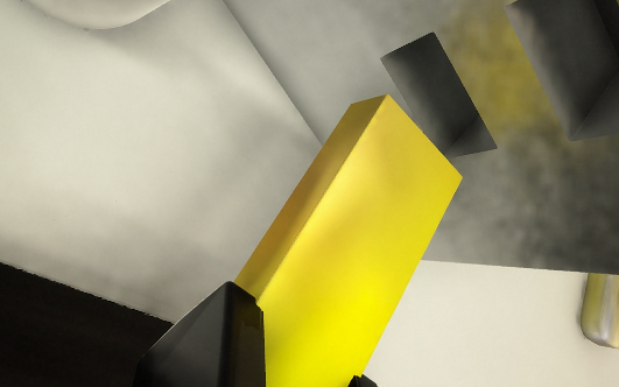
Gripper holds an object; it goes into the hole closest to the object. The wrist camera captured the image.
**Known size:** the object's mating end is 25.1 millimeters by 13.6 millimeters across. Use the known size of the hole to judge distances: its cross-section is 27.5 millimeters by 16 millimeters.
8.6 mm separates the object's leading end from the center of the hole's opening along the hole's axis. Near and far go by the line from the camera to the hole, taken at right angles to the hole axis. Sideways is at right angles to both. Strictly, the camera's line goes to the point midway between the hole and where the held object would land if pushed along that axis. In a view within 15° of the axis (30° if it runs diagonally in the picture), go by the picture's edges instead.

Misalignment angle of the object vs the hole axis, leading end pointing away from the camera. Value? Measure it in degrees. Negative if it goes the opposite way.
-8
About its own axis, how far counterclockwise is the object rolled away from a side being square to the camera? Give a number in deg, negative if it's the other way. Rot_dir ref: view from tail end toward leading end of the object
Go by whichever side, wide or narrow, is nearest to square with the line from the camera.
-32
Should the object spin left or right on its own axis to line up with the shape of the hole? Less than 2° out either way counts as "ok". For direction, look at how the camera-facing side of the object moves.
ok
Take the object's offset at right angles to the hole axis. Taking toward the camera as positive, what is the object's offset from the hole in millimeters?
-4.0 mm
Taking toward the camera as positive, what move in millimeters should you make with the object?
4.0 mm
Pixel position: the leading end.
(407, 137)
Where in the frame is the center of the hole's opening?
(437, 102)
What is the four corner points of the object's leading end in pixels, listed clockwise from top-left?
(348, 100), (390, 89), (467, 175), (421, 177)
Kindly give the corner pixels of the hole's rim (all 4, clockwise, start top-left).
(377, 55), (434, 31), (499, 151), (440, 159)
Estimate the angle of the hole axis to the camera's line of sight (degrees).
47°
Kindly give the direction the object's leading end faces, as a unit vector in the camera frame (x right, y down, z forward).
[0.50, -0.79, 0.36]
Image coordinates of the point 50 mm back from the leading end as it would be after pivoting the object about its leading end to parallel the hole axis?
(232, 324)
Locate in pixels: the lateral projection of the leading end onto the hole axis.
(414, 126)
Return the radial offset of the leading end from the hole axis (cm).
0.40 cm
